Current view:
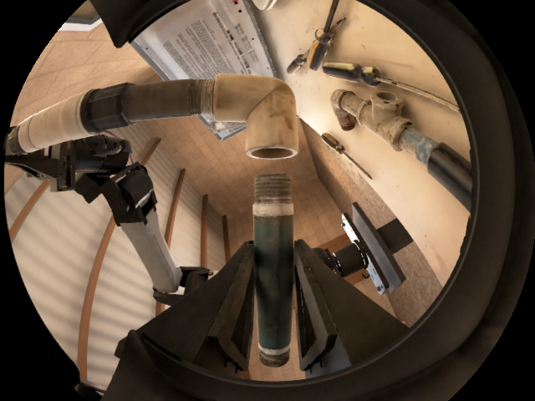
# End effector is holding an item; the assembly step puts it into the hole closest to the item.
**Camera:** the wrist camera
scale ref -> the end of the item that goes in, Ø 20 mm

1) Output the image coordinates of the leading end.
[272, 176]
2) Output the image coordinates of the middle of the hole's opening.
[272, 153]
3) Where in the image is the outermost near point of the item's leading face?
[272, 173]
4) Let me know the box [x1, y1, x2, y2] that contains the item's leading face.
[253, 173, 291, 178]
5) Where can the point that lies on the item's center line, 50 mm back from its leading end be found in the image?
[274, 268]
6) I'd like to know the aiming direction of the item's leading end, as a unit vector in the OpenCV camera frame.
[-0.02, -1.00, 0.01]
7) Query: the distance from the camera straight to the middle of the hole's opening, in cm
9.7 cm
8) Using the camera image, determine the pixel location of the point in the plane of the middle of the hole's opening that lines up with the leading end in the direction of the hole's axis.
[272, 155]
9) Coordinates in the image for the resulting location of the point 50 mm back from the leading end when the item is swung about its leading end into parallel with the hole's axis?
[273, 268]
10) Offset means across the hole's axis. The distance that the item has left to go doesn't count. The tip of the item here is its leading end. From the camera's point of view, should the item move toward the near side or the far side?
Toward the near side.
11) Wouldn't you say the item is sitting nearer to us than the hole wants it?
No
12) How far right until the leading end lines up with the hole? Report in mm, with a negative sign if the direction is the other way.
-0.1
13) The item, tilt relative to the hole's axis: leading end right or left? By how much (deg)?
0 degrees
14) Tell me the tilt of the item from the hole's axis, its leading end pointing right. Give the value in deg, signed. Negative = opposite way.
0
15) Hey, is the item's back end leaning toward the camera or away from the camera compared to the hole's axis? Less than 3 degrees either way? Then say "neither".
neither
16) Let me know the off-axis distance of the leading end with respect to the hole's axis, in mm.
3.6 mm
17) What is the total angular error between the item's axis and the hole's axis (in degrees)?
1 degree
